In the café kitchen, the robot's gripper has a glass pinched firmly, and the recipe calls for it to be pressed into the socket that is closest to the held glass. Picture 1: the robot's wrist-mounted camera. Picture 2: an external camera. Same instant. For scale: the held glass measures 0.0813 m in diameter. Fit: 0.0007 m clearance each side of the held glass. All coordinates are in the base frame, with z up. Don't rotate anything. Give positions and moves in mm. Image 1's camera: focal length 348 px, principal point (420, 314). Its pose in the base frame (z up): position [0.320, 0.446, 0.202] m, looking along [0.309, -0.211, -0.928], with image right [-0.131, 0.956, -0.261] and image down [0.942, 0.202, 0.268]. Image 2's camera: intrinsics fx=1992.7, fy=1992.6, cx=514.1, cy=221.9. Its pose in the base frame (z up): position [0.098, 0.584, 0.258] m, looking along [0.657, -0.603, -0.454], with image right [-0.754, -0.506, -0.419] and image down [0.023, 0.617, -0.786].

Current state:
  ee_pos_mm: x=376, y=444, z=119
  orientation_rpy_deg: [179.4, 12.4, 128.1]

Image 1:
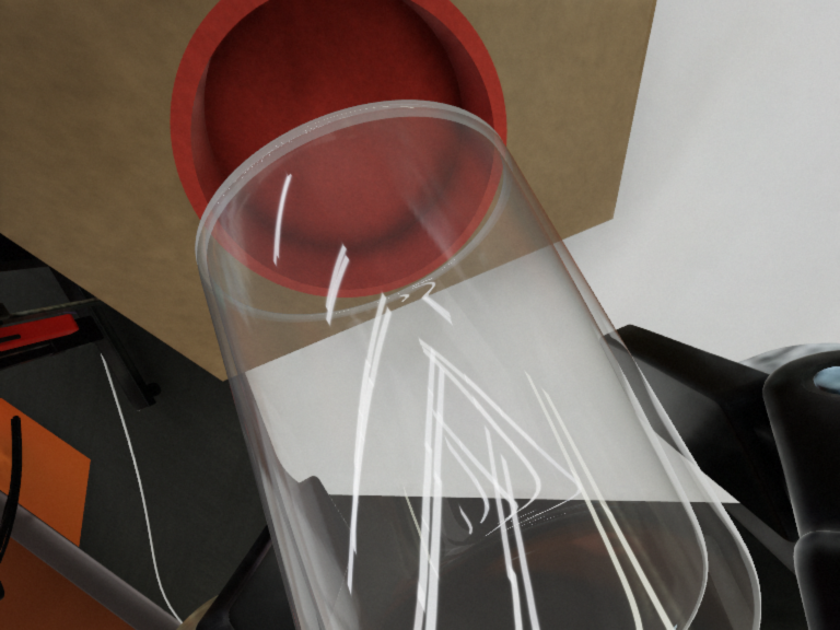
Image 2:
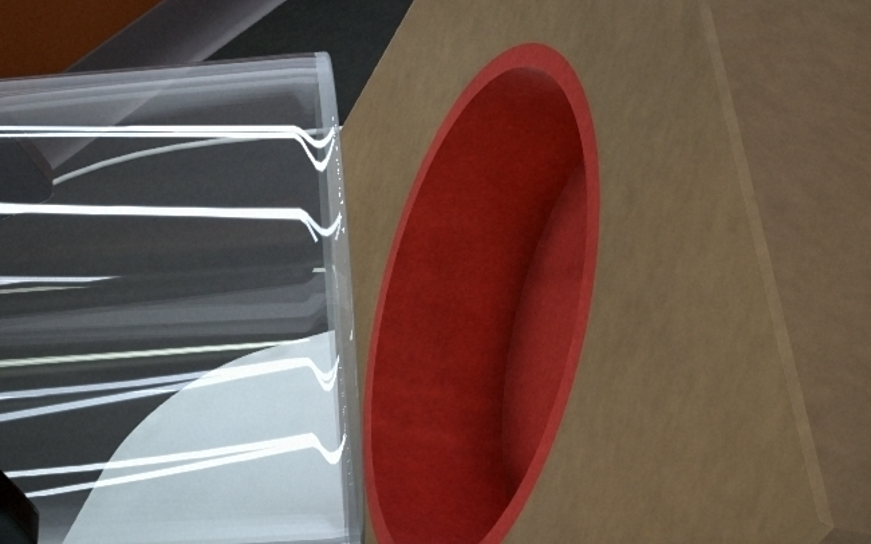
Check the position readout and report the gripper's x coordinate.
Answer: 376 mm

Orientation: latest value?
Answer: [179.4, 12.4, 128.1]
